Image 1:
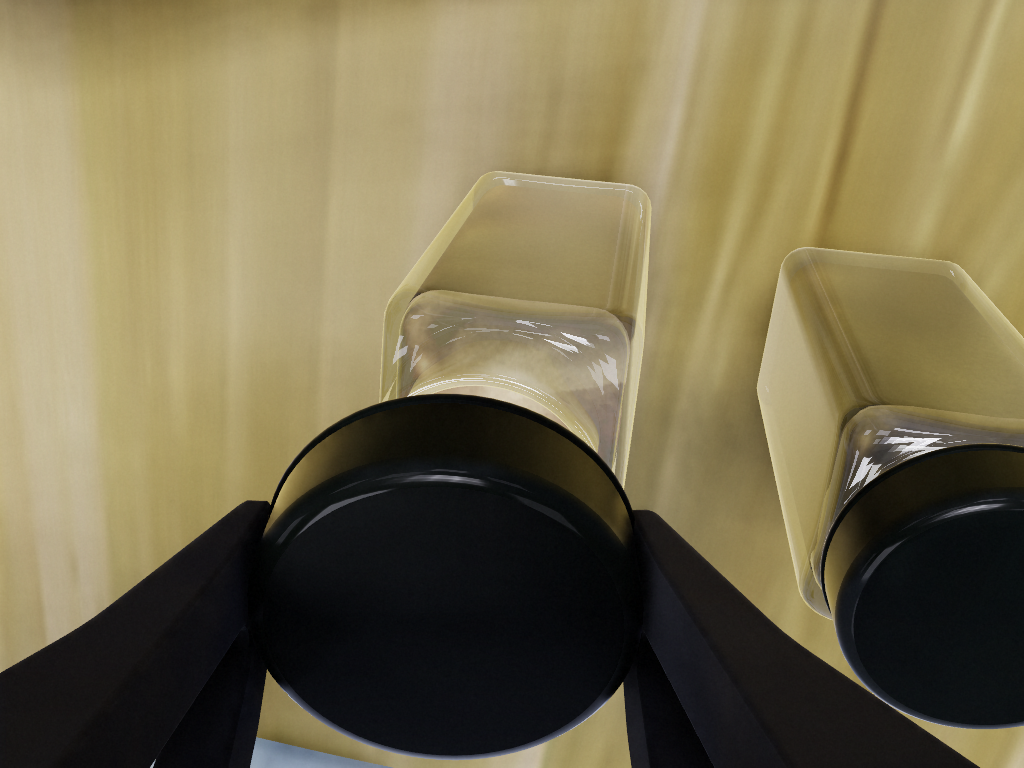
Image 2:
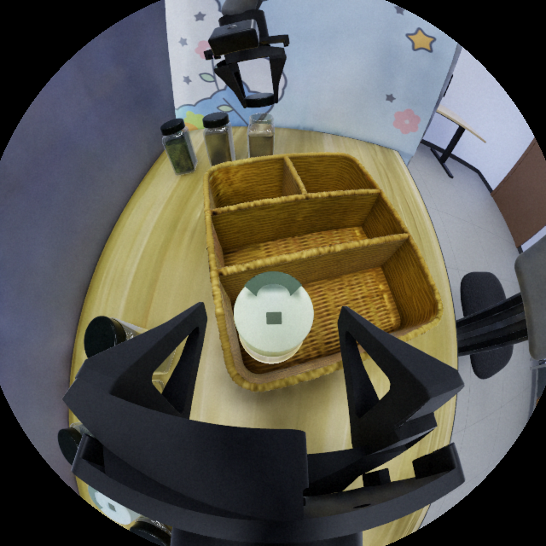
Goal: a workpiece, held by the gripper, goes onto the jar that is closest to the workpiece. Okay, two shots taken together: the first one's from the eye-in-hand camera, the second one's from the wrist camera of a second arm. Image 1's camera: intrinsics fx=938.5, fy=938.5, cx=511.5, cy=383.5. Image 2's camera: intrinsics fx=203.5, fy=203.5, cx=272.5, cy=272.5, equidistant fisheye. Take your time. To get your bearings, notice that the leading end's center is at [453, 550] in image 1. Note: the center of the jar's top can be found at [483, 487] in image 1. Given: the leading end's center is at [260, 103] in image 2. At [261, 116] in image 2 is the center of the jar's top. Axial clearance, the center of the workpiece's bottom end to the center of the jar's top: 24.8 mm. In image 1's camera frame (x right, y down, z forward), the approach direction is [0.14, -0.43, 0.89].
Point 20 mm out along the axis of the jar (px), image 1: [457, 571]
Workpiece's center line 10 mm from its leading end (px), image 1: [446, 609]
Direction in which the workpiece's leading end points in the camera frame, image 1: [0.02, -0.49, 0.87]
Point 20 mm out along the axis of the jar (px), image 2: [260, 105]
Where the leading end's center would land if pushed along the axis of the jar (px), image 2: [260, 118]
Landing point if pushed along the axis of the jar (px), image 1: [487, 447]

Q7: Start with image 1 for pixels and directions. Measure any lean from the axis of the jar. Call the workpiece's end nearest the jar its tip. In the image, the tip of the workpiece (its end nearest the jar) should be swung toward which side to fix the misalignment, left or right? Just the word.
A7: right

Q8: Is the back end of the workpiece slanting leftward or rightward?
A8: It slants rightward.

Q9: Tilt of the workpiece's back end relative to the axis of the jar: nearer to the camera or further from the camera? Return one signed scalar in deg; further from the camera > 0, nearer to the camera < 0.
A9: 1

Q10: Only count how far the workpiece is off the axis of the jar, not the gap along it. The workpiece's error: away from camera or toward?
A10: Toward the camera.

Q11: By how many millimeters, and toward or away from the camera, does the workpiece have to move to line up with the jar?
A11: 6.7 mm away from the camera.
